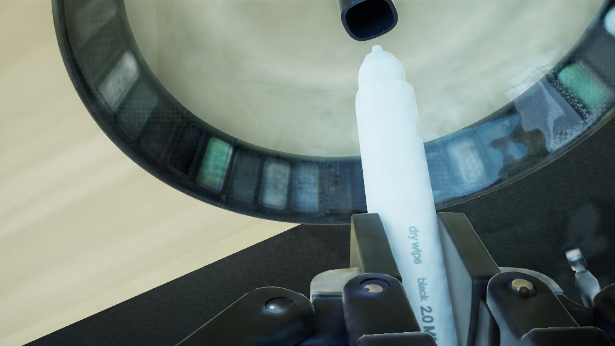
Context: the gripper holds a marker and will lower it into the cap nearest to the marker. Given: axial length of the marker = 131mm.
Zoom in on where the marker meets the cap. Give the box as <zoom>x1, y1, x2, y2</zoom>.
<zoom>320, 0, 500, 180</zoom>
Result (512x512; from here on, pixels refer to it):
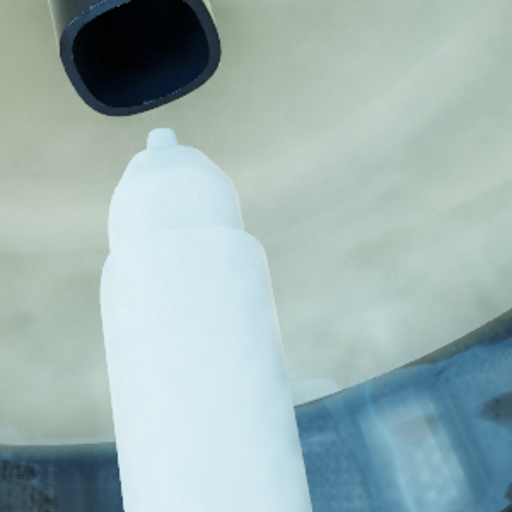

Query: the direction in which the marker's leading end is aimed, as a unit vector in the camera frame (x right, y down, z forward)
[-0.03, -0.78, 0.62]

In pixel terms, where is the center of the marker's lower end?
(160, 134)

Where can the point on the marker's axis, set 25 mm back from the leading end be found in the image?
(183, 286)

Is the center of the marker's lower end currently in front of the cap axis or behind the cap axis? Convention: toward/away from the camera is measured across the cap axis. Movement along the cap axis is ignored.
behind

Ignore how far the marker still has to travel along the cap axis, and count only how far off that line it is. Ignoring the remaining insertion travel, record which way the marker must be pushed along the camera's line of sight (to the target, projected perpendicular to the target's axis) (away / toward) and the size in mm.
Toward, 8 mm

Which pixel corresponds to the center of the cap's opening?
(141, 52)

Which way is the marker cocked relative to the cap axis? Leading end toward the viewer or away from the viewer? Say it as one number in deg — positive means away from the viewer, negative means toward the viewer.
2

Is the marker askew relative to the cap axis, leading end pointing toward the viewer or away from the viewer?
away

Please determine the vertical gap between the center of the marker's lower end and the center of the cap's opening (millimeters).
5 mm

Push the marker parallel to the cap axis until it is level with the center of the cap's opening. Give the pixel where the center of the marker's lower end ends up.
(152, 104)

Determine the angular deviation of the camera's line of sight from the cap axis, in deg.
41°

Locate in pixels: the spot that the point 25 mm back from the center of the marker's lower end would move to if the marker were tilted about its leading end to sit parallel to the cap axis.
(201, 287)

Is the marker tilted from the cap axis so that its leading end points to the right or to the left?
right

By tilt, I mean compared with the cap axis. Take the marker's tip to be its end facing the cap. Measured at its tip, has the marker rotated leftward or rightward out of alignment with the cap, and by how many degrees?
Rightward, 4°

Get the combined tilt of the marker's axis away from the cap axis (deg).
5°
